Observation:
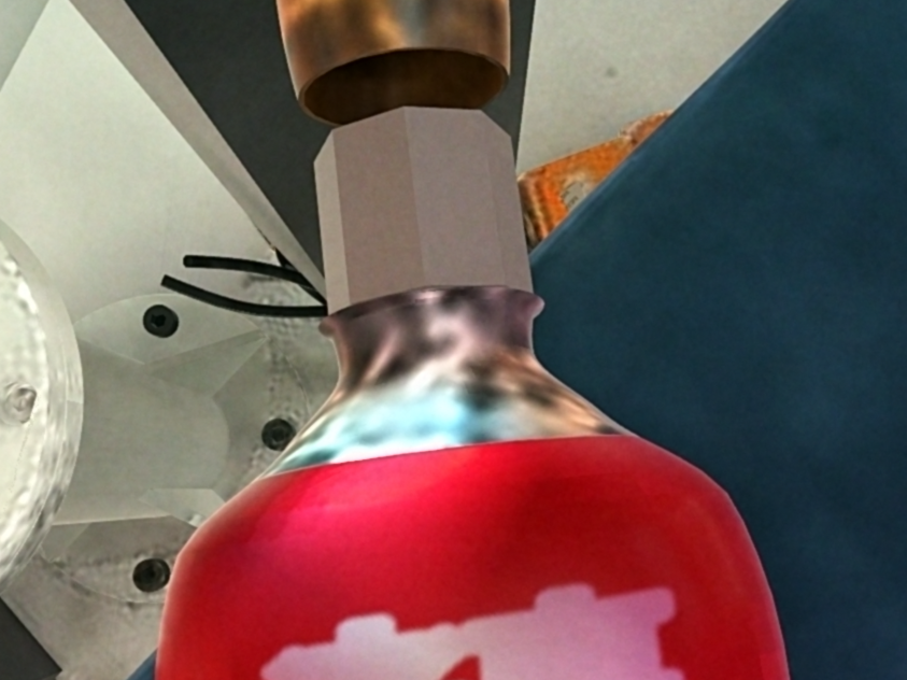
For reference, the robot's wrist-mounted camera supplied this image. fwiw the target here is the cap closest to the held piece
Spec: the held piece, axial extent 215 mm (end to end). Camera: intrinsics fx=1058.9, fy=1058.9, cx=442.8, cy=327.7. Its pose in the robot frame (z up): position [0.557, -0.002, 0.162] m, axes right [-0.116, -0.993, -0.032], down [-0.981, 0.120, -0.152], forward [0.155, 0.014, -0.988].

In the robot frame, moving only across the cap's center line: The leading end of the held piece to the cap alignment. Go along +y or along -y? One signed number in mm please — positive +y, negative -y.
0.2
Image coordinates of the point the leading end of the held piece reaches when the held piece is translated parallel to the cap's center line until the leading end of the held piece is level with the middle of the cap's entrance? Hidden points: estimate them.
(404, 82)
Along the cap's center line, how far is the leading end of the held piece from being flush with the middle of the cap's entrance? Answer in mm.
8.9 mm
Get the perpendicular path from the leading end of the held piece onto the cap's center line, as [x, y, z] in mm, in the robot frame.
[0.0, 0.2, -3.2]
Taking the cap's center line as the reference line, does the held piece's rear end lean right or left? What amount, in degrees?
0 degrees
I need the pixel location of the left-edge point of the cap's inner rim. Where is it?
(304, 103)
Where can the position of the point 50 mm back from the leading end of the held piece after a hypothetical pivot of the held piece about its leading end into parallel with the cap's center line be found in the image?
(459, 550)
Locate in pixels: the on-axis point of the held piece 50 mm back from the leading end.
(457, 551)
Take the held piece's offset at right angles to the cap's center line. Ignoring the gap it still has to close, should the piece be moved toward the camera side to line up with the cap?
No
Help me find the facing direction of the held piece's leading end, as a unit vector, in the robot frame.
[1.00, 0.00, -0.08]
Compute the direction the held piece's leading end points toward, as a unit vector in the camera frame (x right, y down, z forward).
[-0.11, -0.97, 0.23]
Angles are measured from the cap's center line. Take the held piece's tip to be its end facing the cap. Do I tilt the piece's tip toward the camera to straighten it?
Yes.
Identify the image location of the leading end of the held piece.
(412, 148)
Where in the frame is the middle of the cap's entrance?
(404, 92)
